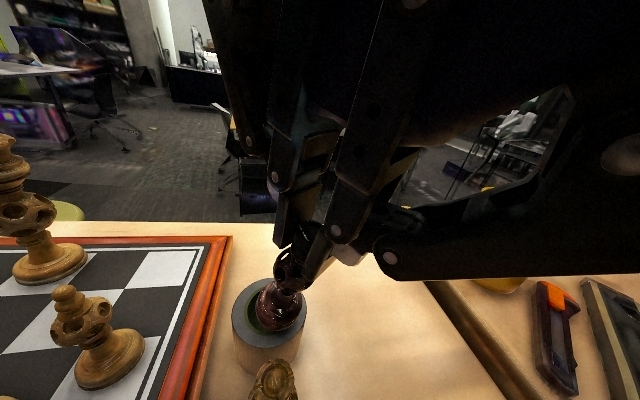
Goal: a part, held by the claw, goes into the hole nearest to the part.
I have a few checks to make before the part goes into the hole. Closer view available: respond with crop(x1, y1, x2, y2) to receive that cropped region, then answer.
crop(200, 160, 430, 390)
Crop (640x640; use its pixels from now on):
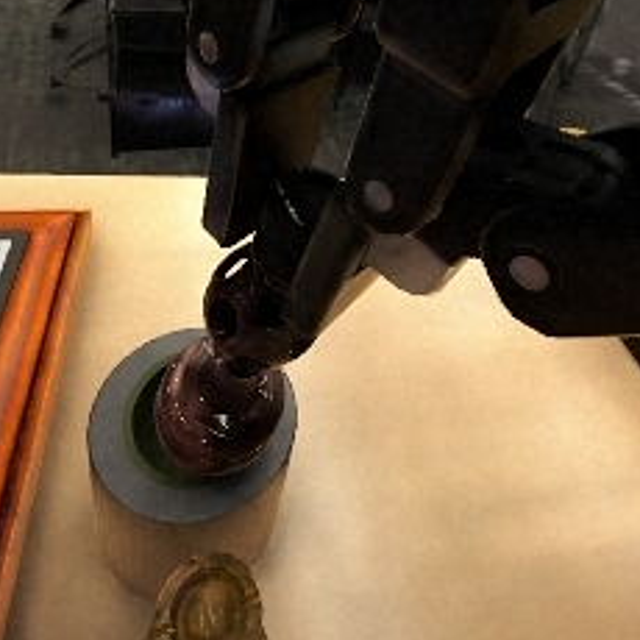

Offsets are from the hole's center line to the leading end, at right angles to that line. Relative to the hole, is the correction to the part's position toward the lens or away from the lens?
Away from the lens

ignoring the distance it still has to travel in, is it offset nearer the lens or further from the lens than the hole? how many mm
nearer the lens, 3.1 mm

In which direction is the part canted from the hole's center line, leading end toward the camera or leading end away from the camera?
away

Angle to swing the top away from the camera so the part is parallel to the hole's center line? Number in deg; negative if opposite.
6

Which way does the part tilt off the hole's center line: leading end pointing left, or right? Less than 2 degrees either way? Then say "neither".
left

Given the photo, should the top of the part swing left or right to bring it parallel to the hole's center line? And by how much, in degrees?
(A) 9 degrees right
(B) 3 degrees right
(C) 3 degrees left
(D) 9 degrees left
D

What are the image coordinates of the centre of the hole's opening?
[197, 410]

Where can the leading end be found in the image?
[216, 408]

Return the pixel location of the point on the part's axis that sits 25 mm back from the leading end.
[239, 354]

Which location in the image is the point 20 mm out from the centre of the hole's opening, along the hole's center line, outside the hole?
[200, 360]

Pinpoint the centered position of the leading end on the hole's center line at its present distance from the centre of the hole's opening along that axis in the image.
[198, 397]

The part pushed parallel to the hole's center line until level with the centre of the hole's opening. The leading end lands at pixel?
[214, 422]
